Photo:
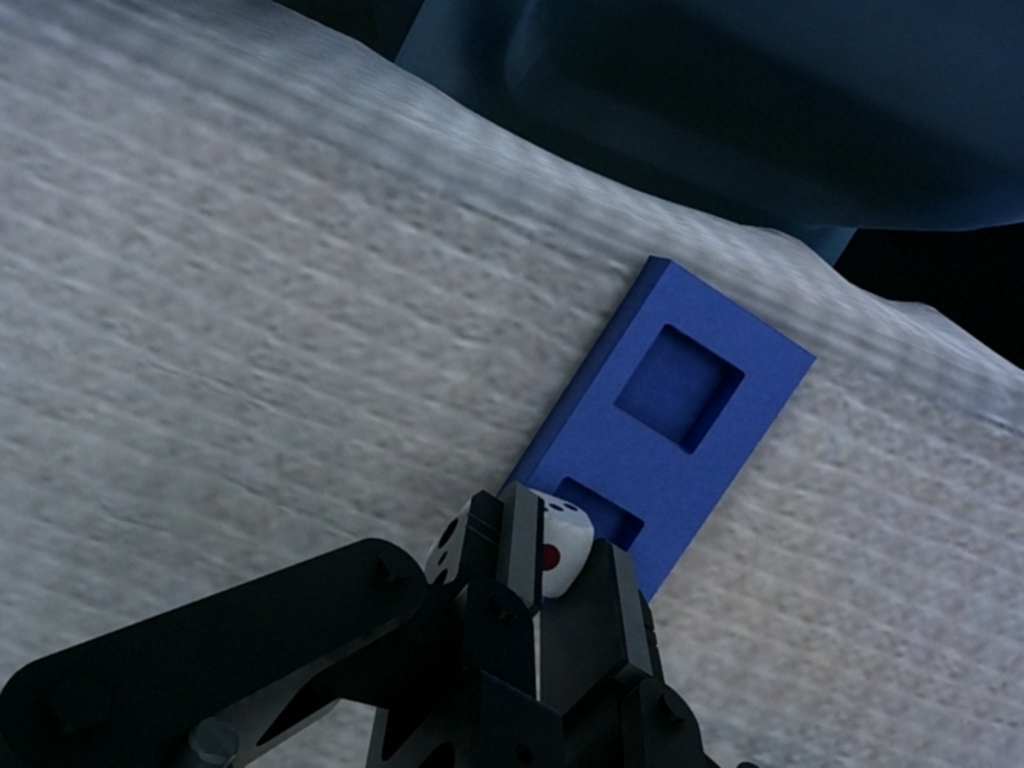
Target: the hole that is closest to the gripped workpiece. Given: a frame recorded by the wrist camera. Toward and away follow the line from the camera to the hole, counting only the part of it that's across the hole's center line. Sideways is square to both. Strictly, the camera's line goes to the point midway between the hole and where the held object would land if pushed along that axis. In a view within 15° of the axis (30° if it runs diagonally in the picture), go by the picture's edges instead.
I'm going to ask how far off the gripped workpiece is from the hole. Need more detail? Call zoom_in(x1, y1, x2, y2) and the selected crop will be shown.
zoom_in(340, 300, 750, 710)
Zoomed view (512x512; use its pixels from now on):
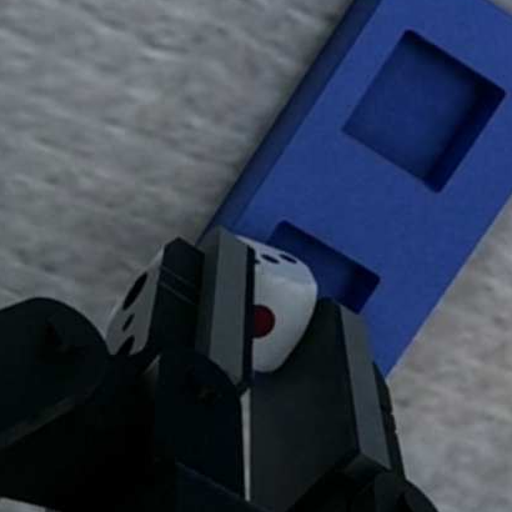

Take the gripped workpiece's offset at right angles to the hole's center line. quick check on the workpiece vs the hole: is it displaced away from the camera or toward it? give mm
toward the camera, 7.6 mm

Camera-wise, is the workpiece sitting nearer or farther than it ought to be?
nearer

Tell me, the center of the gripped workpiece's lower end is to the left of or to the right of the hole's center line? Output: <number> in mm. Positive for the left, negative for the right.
7.7

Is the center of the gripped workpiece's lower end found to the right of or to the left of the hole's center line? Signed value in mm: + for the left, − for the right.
7.7

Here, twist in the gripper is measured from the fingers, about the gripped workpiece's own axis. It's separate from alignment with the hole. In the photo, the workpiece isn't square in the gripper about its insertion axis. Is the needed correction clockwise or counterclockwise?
Clockwise

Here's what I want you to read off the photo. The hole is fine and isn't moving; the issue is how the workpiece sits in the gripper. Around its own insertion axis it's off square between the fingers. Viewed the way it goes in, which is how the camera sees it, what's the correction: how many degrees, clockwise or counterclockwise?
13 degrees clockwise

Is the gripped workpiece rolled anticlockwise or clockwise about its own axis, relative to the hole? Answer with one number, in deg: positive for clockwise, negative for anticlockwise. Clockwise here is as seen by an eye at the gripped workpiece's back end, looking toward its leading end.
-10

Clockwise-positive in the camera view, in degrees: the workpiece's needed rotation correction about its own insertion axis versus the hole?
10°

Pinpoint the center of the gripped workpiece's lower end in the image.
(245, 284)

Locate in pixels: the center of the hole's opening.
(299, 298)

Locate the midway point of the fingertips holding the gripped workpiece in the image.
(252, 336)

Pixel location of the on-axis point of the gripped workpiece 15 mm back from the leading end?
(256, 318)

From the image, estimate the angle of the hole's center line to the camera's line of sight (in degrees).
24°

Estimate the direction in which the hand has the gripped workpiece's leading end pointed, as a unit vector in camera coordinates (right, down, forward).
[-0.09, -0.20, 0.98]

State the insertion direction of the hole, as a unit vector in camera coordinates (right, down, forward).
[-0.10, -0.20, 0.97]

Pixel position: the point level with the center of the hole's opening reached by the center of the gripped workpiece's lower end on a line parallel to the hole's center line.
(243, 278)

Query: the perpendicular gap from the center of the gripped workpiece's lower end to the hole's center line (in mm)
10.8 mm
